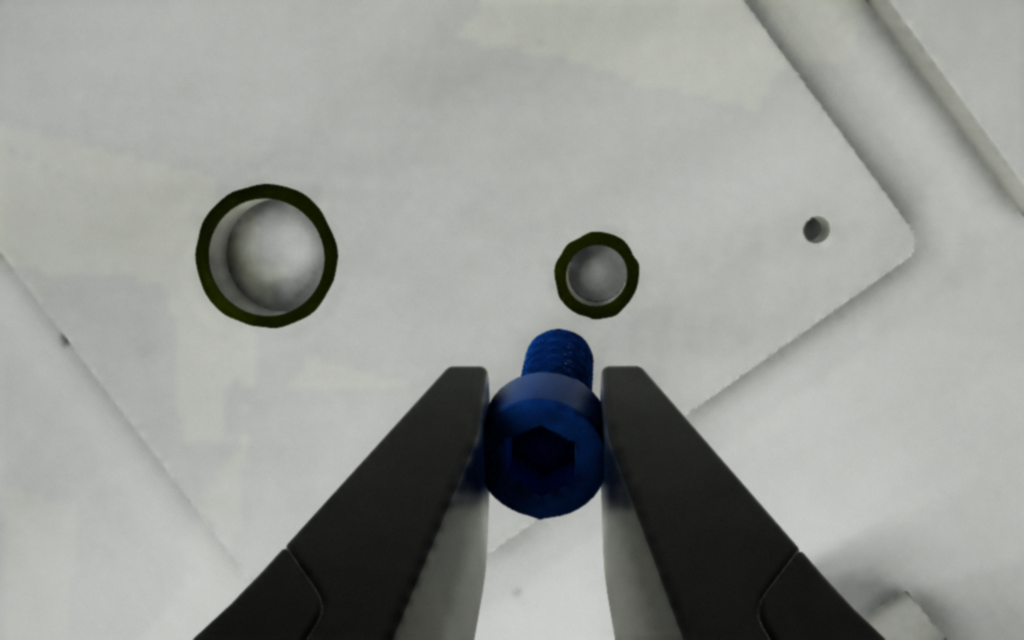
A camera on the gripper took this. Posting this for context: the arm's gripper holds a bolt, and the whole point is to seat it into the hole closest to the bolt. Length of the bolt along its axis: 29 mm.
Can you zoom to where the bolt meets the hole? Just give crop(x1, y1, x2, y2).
crop(430, 230, 710, 510)
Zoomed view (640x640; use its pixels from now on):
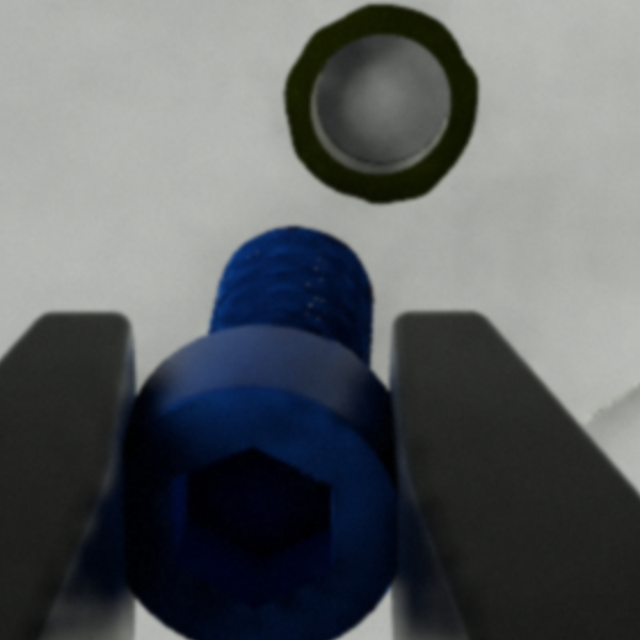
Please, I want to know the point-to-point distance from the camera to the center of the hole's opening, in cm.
15.5 cm
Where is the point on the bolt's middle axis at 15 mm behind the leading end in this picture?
(276,406)
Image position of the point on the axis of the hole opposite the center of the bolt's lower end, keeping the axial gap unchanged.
(372,136)
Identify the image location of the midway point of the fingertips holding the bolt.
(238,405)
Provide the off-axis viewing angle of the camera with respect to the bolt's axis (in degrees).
21 degrees
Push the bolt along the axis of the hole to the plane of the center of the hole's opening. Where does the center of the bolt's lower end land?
(317,237)
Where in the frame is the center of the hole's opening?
(380,105)
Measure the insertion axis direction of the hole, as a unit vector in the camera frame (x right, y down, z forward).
[0.10, -0.10, 0.99]
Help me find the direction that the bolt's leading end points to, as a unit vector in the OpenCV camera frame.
[0.10, -0.32, 0.94]
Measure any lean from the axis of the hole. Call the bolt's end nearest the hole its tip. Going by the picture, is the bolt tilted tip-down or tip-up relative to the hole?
tip-up
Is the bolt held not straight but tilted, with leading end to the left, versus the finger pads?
No
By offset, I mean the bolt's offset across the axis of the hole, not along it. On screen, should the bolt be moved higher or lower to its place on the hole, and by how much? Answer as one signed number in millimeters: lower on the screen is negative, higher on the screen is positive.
+9 mm
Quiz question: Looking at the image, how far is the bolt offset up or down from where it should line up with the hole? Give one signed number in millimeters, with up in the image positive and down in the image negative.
-9 mm
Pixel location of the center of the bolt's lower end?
(296,295)
